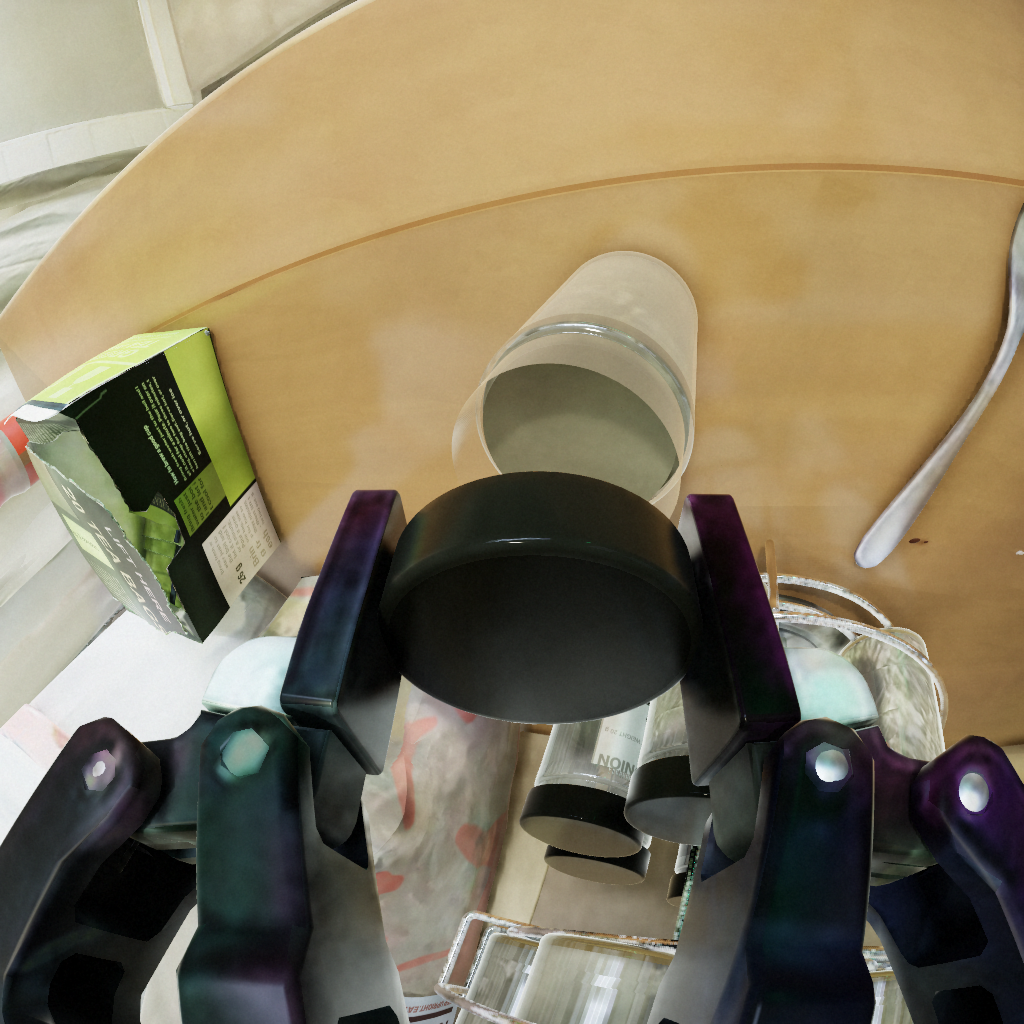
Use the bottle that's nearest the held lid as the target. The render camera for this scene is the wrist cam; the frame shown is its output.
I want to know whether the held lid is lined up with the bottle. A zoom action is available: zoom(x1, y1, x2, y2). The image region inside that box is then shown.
zoom(220, 260, 840, 880)
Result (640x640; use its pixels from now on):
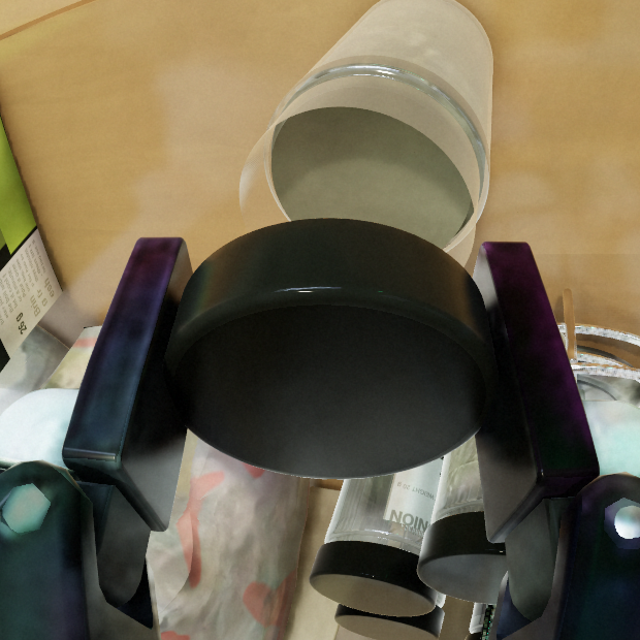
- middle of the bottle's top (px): [368, 184]
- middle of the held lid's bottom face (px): [332, 339]
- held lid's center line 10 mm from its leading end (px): [329, 396]
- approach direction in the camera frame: [0.31, -0.60, 0.73]
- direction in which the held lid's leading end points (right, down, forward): [0.07, -0.67, 0.74]
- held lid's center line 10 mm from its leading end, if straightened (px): [311, 391]
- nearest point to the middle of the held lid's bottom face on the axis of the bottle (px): [320, 294]
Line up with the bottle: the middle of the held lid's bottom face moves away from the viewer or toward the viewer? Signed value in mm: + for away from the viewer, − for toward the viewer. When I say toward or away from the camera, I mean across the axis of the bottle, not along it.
-8
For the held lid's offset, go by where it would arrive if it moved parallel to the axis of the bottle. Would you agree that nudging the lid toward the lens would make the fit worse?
No
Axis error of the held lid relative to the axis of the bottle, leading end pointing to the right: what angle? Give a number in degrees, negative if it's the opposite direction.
-14
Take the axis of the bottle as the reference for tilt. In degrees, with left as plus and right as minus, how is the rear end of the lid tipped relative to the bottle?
-14°
